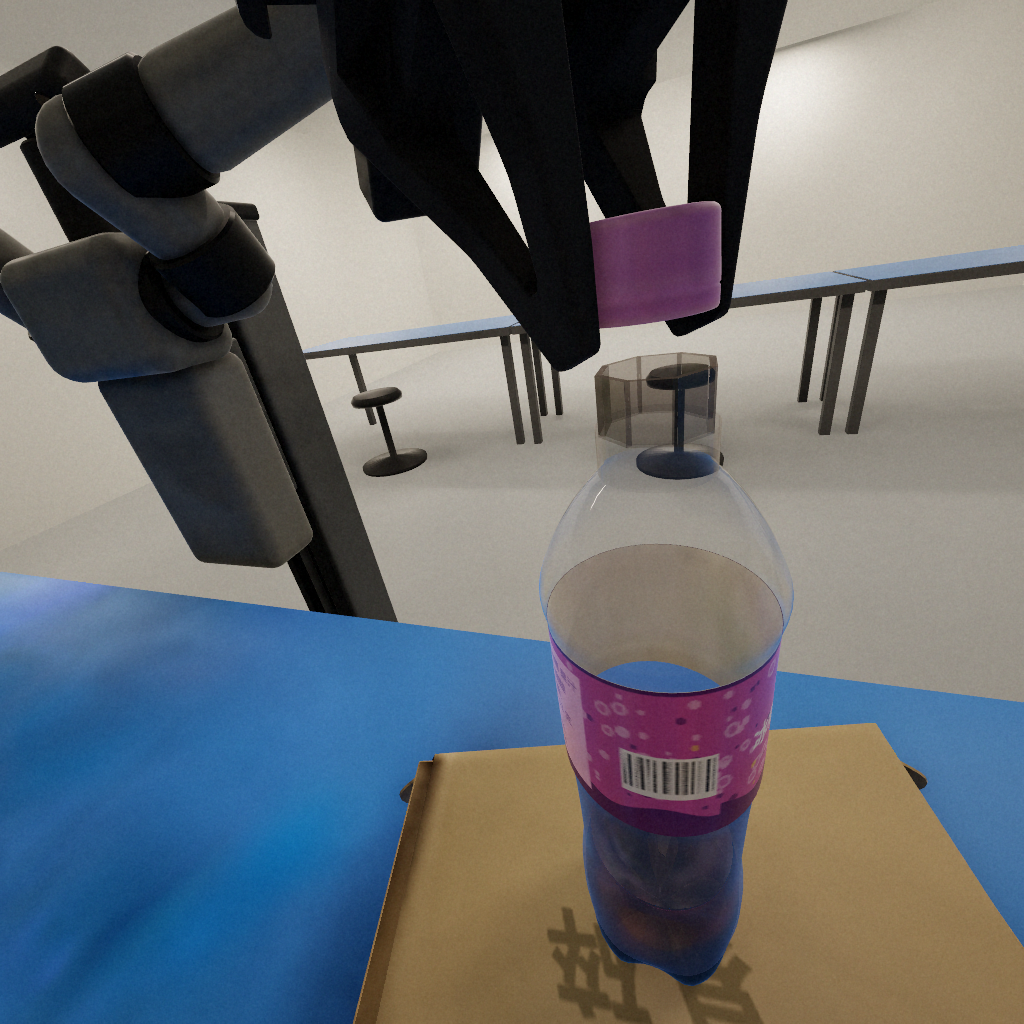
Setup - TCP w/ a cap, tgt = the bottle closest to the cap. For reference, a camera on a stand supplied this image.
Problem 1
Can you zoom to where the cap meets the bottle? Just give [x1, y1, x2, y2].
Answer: [540, 230, 810, 500]
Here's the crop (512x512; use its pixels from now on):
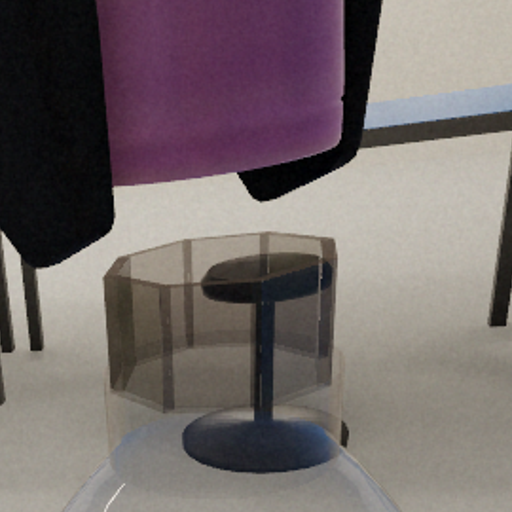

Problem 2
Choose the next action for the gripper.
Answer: Move the cap 3 mm right and 4 mm towards the camera. Then guide it straight on.

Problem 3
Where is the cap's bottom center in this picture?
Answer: (186, 161)

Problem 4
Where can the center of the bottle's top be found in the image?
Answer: (218, 257)

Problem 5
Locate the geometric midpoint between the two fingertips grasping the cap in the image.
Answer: (195, 218)

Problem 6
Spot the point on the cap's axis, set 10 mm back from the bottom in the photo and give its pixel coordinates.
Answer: (183, 56)

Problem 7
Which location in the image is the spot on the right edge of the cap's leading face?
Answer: (339, 140)

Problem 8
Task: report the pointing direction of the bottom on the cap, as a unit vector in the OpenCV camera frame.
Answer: [0.15, 0.87, 0.46]

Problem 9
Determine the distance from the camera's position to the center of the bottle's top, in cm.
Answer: 10.2 cm

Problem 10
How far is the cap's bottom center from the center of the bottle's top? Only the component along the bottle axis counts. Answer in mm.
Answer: 10 mm

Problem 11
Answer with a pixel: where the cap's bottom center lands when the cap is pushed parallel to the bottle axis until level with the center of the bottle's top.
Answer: (188, 252)
